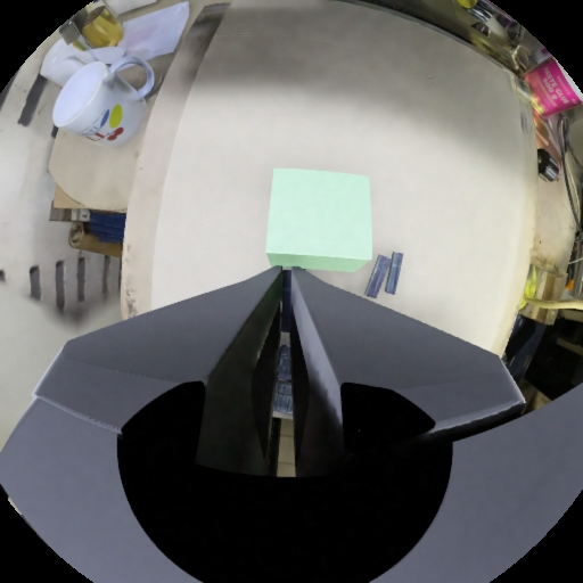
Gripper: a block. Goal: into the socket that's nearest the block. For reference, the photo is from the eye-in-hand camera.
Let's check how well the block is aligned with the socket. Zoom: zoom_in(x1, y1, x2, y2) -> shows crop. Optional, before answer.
zoom_in(230, 240, 350, 360)
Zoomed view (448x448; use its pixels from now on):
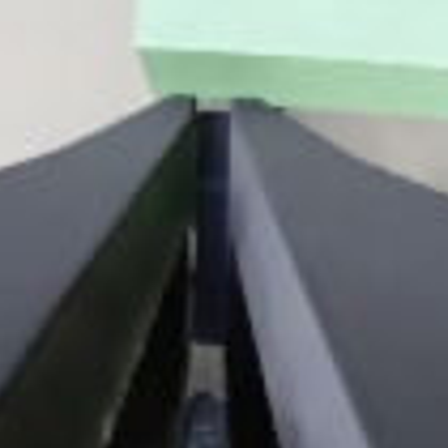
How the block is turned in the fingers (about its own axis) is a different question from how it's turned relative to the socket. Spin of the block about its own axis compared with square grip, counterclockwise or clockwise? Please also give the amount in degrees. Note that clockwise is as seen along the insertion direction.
Hard to tell from this view: probably between 28° clockwise and 11° counterclockwise. A closer look or another angle would help.
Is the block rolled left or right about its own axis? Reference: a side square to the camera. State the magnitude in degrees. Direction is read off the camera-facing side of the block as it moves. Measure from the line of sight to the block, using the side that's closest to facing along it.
Can't tell exactly from this view: probably between 18° left and 22° right. A closer look or another angle would help.
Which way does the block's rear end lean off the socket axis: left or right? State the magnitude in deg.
Right, 6°
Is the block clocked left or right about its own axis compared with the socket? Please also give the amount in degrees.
Unclear from this view: probably between 29° left and 11° right. A closer look or another angle would help.
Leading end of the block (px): [213, 115]
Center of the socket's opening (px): [216, 91]
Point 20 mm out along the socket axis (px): [205, 280]
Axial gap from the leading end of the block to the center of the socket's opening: 0.32 cm
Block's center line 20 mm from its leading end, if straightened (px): [201, 311]
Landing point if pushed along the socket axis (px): [215, 85]
